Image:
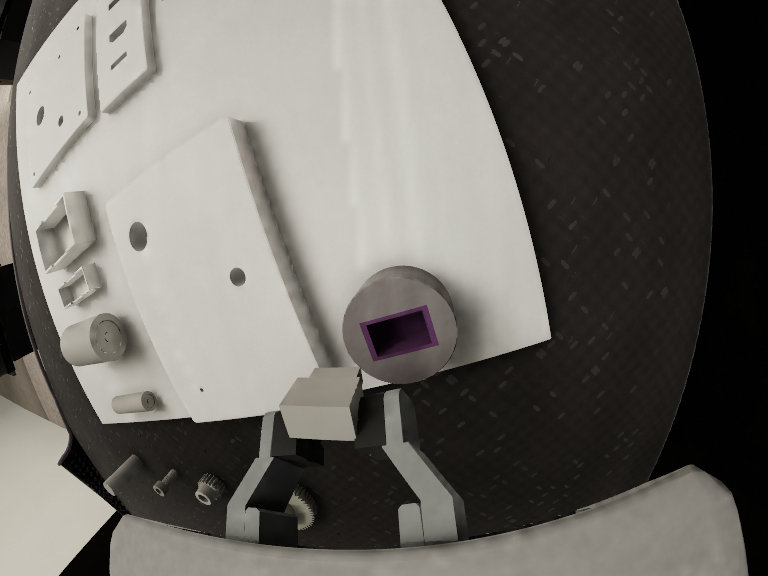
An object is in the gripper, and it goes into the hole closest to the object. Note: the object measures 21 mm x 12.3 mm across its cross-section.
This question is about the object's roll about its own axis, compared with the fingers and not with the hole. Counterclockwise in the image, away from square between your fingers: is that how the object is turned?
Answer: No
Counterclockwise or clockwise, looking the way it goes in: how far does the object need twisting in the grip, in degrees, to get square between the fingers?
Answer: counterclockwise, 12.1 degrees
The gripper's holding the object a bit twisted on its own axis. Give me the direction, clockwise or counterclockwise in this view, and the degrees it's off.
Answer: Clockwise, 12.1°
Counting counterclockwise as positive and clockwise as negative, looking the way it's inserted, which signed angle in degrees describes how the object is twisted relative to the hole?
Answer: -11.8°
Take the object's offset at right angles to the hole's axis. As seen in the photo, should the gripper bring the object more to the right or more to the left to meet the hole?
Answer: It should bring it more to the right.
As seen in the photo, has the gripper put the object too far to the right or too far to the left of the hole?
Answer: It has put it too far to the left.
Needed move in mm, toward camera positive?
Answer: 11.7 mm
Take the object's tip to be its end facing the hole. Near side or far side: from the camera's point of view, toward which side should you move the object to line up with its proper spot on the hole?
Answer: Near side
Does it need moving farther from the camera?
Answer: No.
